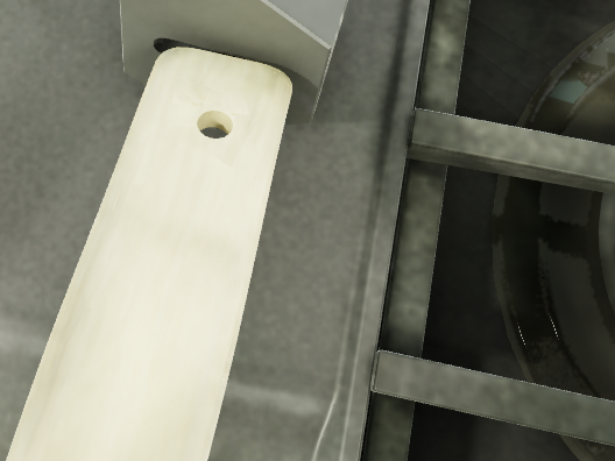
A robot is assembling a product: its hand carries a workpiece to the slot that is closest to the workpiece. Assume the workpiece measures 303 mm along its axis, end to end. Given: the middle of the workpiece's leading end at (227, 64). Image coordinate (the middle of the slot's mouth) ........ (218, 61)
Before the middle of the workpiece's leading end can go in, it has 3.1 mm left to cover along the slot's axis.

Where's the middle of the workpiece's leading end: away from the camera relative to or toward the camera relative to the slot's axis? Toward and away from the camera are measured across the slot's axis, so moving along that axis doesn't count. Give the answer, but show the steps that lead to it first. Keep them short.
Leading end at (227, 64), slot at (218, 61)
Gap along the axis ≈ 3.1 mm
Pushed straight in, it lands at (231, 52)
Its miss has a component of 13.0 px toward the camera
Scale that way ≈ 3.21 px/mm
Offset = 13.0 / 3.21 = 4.0 mm
Answer: Toward
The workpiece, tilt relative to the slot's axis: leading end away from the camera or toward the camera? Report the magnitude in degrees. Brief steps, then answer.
If it were straight, the workpiece would be seen about 52° from end-on
It's seen about 45° from end-on
Its back end leans 52 - 45 = 7° toward the camera, so its leading end points away from the camera
Answer: Away, 7°
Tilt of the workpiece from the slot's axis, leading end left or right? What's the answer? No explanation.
Left
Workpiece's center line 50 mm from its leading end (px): (160, 285)
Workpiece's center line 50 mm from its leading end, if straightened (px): (137, 293)
